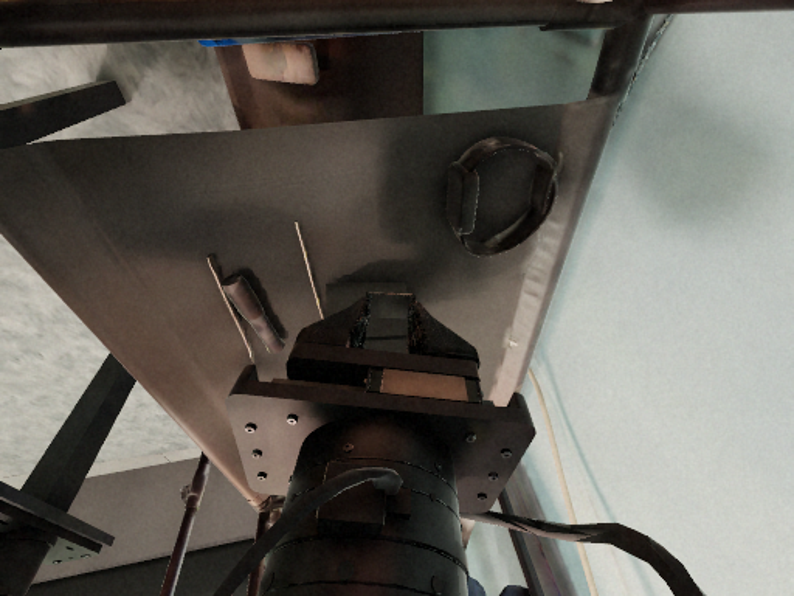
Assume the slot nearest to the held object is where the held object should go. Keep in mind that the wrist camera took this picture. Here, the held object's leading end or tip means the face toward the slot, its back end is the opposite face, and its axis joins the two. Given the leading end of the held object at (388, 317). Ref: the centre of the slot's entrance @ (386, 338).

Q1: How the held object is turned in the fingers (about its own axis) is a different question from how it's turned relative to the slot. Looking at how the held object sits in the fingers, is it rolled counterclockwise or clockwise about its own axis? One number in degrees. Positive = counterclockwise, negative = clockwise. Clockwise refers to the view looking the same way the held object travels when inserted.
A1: +7

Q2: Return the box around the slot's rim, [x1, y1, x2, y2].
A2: [362, 335, 410, 341]

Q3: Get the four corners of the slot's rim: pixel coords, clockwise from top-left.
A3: (362, 337), (409, 335), (410, 338), (363, 341)

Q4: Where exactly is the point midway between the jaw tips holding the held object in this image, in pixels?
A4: (390, 305)

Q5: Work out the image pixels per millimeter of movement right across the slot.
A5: 1.5

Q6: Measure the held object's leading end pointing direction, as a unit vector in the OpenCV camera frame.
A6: [-0.11, 0.78, 0.62]

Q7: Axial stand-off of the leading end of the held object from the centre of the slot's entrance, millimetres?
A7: 18.8 mm

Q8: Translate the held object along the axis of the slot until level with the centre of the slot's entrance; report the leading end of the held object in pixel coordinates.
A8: (386, 338)
